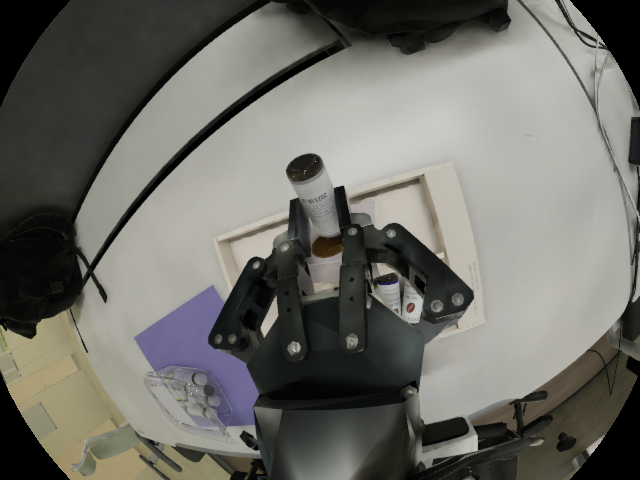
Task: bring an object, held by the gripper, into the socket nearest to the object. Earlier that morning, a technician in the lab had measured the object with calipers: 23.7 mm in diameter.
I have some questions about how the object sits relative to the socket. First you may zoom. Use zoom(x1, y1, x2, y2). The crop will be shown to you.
zoom(210, 120, 400, 310)
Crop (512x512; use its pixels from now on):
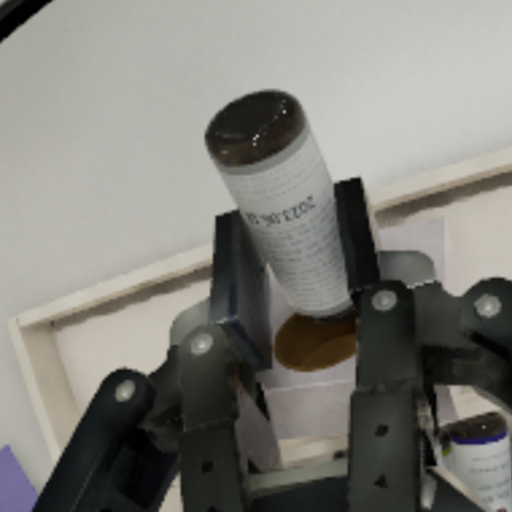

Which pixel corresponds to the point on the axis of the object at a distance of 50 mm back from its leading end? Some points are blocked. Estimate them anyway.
(277, 177)

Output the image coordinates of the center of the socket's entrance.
(323, 331)

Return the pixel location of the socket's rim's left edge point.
(278, 352)

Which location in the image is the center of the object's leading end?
(335, 302)

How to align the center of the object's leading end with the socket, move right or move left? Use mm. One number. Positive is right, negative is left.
-6.7

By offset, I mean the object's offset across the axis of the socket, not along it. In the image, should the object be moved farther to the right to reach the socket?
No

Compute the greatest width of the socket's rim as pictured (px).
99 px

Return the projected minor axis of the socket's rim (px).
60 px

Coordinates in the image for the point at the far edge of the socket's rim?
(312, 305)

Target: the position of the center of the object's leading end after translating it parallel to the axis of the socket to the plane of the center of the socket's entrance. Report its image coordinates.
(341, 317)

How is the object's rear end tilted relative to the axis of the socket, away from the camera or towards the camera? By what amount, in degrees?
Towards, 13°

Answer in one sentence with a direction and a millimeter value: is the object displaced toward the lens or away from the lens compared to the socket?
It is displaced 2.7 mm away from the lens.

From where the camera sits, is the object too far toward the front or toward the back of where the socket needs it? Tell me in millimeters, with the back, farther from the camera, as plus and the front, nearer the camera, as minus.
+2.7 mm
